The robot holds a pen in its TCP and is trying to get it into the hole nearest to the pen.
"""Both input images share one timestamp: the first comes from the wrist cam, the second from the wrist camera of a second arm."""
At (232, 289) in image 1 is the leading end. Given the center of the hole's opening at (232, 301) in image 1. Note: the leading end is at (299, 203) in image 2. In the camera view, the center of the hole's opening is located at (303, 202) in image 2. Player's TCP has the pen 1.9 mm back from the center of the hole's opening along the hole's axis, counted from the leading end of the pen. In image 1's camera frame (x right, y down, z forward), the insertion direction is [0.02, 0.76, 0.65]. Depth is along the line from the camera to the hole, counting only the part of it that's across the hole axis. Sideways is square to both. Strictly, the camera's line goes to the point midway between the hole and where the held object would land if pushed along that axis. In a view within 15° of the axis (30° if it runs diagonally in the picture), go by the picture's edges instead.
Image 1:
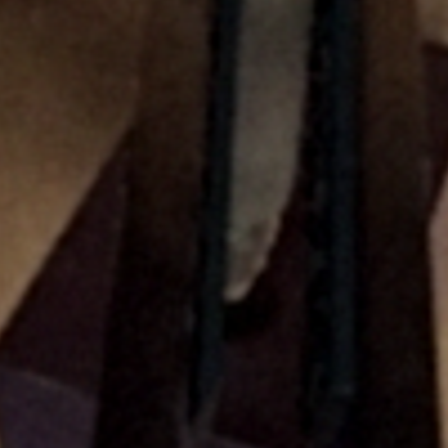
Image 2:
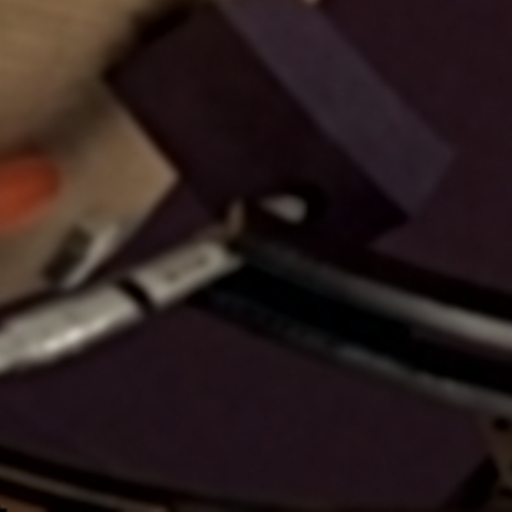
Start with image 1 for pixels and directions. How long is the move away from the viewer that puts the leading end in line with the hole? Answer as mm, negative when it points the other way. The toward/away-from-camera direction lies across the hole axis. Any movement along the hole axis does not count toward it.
-0.5
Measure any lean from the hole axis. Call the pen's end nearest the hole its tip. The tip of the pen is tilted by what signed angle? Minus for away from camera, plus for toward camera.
+4°
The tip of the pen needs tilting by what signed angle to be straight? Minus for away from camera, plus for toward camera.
-4°
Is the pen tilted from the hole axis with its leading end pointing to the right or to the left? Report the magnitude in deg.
5 degrees left
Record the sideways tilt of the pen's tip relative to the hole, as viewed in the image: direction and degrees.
Left, 5°
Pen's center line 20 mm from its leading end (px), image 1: (246, 180)
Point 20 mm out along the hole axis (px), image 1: (232, 200)
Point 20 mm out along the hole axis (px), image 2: (278, 225)
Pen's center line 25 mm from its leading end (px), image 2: (265, 223)
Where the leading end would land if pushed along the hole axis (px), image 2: (301, 201)
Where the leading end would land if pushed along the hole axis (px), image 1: (232, 298)
